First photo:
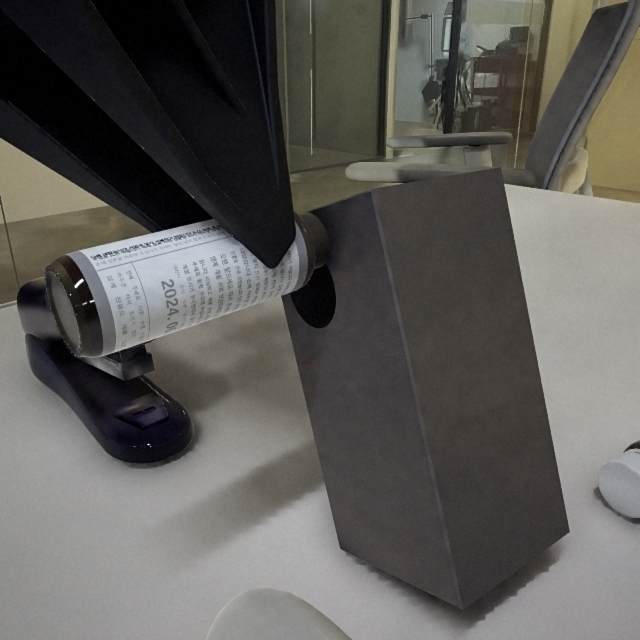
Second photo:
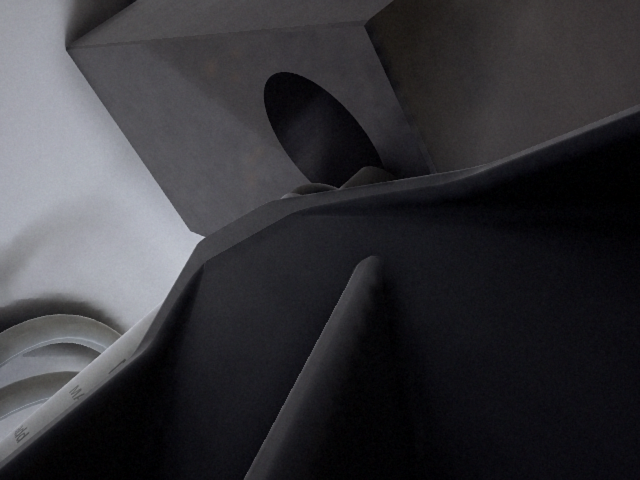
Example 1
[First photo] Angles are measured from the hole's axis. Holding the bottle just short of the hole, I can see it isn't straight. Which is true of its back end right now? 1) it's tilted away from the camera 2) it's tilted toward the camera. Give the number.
2

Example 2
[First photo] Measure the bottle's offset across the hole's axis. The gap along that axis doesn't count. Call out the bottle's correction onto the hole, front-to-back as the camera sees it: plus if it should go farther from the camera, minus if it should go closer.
+8.8 mm

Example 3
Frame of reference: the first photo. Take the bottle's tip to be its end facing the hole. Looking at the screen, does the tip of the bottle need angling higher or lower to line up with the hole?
Lower

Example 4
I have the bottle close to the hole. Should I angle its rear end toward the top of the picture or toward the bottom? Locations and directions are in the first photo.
Top

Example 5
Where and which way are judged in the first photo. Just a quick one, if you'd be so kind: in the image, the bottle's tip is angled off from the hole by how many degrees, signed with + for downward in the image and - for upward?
-3.4°

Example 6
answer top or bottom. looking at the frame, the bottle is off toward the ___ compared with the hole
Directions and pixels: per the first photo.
top
